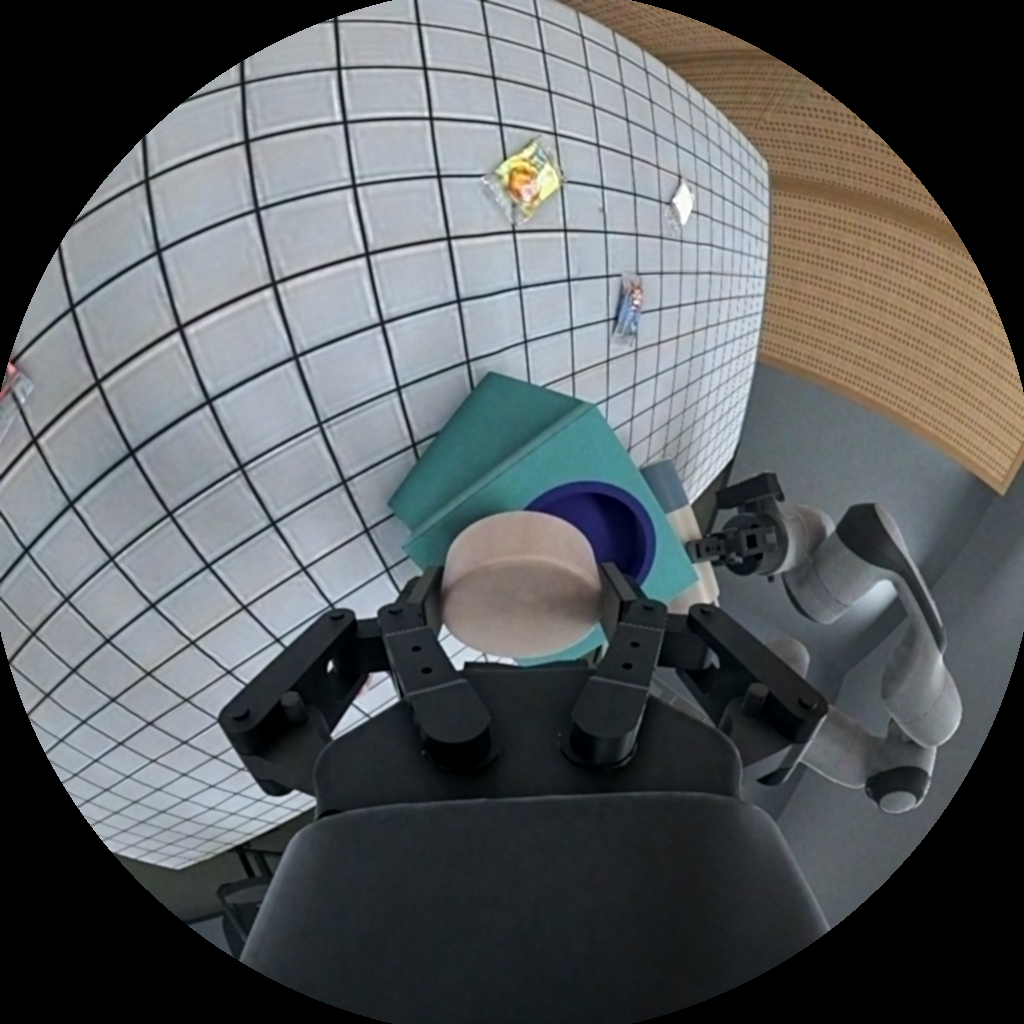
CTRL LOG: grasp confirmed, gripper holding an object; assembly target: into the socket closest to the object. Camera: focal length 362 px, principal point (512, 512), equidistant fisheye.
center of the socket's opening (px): (582, 556)
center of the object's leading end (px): (520, 570)
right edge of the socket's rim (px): (646, 539)
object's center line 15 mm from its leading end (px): (521, 596)
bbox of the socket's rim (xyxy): [515, 492, 646, 611]
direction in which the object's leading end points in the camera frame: [-0.01, -0.59, 0.80]
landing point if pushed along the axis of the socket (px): (519, 548)
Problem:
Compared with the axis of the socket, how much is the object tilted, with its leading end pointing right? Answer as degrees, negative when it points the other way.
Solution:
+4.2
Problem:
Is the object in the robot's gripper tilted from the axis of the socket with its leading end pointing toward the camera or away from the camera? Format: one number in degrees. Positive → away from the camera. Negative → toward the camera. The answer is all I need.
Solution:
-15.5
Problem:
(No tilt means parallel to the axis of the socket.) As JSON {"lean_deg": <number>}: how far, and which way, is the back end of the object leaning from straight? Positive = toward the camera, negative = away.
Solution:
{"lean_deg": -15.5}
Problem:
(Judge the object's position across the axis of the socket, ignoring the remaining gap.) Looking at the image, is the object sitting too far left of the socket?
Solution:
Yes
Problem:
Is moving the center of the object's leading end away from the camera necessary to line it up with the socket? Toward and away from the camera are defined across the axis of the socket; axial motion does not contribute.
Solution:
yes
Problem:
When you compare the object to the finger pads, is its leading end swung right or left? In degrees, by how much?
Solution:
left, 0.3°
